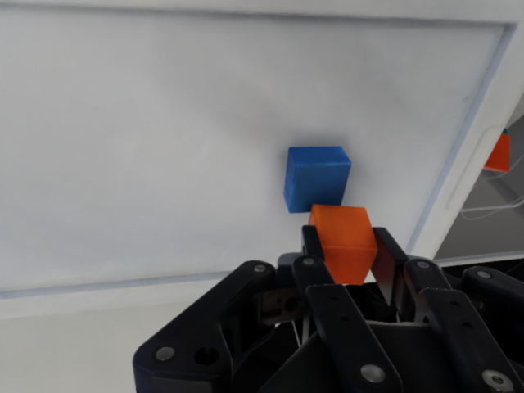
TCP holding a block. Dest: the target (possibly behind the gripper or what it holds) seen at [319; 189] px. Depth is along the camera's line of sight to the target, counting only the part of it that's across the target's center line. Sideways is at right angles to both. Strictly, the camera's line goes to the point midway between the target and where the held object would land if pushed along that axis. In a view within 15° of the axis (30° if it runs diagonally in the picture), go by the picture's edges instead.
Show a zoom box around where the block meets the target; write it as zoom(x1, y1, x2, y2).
zoom(240, 130, 410, 300)
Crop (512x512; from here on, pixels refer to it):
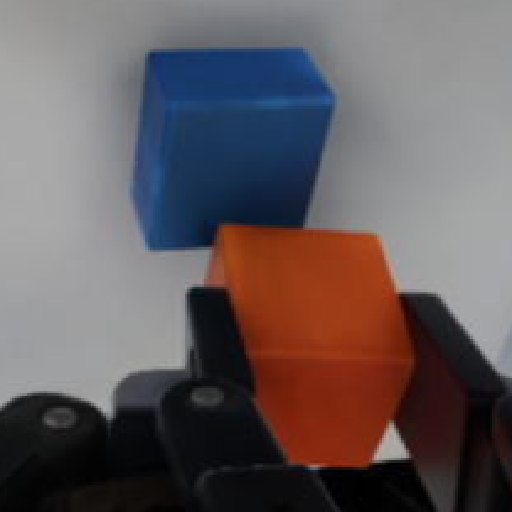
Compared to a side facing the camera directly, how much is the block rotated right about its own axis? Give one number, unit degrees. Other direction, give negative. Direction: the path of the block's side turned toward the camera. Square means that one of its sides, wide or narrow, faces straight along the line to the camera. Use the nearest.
+21
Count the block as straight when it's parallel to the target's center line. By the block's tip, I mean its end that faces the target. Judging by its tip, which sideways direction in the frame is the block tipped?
Right
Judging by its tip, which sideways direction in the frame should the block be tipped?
Left
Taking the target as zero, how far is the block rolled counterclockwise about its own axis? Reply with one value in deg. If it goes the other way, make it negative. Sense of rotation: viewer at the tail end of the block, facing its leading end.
-1
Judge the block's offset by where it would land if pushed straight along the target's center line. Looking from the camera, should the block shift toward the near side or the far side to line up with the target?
Near side
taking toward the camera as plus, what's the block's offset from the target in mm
-24.0 mm
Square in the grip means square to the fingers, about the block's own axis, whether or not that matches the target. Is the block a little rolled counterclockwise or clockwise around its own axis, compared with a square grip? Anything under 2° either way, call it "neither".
clockwise
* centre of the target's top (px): (240,179)
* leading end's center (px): (280,284)
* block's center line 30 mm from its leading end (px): (308,415)
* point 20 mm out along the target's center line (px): (276,254)
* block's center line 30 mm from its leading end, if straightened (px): (339,409)
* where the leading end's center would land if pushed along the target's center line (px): (272,268)
